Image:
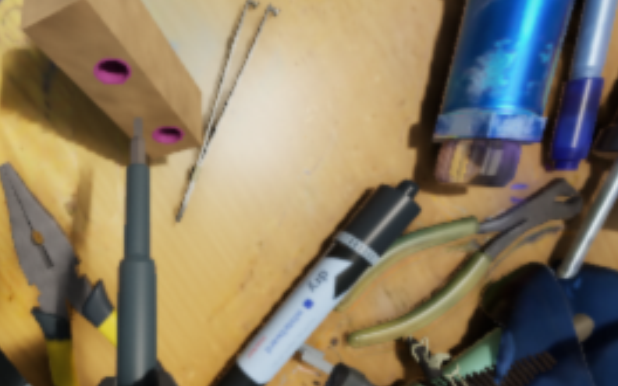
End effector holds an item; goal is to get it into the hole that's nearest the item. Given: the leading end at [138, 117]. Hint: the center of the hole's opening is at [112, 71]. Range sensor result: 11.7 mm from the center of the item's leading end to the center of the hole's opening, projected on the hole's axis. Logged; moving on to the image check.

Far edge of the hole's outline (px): [112, 82]
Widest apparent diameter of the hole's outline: 32 px
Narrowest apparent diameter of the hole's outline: 22 px
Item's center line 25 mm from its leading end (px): [137, 191]
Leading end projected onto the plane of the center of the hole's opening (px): [139, 85]
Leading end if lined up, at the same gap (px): [110, 105]
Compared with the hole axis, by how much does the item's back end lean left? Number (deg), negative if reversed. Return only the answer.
-1
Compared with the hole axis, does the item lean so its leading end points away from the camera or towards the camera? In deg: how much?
2° away
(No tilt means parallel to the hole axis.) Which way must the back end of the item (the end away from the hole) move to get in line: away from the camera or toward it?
Away from the camera
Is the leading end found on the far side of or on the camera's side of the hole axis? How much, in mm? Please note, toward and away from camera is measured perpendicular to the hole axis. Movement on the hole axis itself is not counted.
5.3 mm to the far side
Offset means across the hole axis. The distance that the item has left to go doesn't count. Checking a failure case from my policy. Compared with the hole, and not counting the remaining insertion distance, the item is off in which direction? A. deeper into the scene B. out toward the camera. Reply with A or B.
A
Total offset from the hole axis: 9.9 mm
